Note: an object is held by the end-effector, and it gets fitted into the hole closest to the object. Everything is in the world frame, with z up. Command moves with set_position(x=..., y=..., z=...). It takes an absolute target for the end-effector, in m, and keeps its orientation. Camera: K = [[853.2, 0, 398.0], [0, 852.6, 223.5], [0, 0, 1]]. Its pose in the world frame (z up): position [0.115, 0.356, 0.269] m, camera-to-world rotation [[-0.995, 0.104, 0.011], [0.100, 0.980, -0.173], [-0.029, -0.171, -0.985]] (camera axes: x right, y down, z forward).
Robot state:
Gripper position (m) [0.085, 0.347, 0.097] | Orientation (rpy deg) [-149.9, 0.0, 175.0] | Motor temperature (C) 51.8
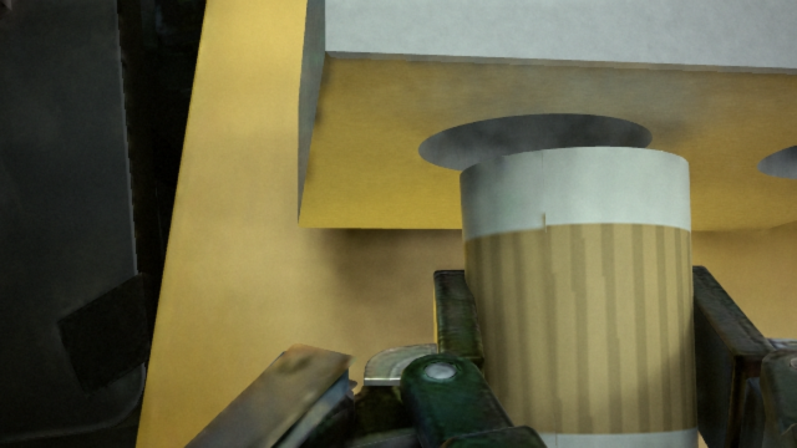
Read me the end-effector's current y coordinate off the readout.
0.347

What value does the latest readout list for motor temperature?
51.8 C

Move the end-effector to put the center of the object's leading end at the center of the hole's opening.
set_position(x=0.092, y=0.341, z=0.098)
